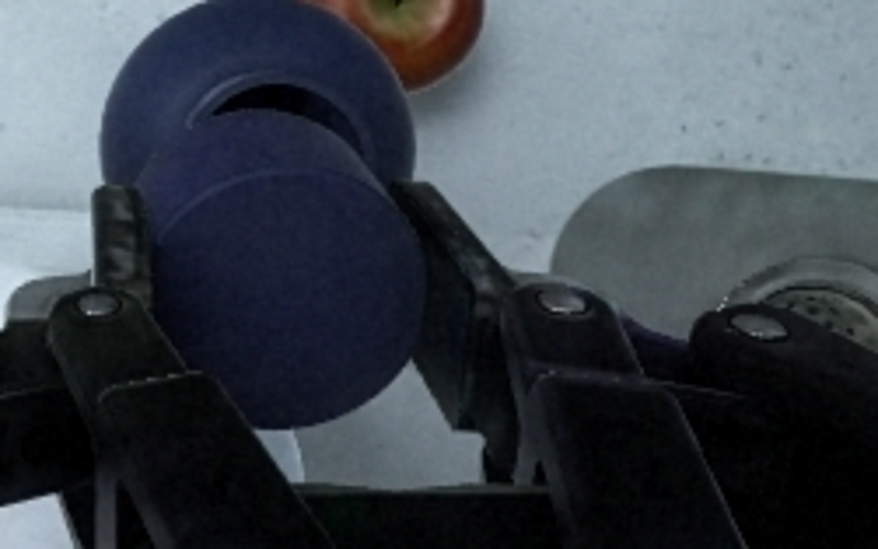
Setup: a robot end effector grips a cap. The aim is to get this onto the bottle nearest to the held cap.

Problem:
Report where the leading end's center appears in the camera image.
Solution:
(250, 227)
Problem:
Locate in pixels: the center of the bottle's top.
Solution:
(276, 169)
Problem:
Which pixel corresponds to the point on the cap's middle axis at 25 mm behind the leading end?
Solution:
(279, 298)
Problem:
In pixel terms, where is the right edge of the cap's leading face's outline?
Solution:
(378, 226)
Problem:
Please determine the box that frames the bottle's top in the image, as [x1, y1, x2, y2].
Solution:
[180, 73, 375, 264]
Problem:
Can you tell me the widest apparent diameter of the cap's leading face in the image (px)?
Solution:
256 px
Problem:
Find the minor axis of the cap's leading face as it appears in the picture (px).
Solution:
230 px
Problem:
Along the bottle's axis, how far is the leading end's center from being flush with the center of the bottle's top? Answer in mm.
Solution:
Can't tell exactly from nearly end-on: probably 19 to 41 mm. A look from the side would help.
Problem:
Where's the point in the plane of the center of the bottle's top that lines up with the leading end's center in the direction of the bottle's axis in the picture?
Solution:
(238, 207)
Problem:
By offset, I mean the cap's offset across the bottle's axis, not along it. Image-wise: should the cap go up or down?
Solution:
Up
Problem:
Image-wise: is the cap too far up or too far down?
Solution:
Too far down
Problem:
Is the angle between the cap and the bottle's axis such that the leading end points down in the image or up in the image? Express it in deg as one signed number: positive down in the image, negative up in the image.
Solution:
-15
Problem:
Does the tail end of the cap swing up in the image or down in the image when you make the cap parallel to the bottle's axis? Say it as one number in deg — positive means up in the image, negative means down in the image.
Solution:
15
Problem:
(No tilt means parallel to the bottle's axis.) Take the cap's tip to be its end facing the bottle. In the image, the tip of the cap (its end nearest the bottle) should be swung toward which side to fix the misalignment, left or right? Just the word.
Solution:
right
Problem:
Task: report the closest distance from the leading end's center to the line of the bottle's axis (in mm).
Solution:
10.1 mm
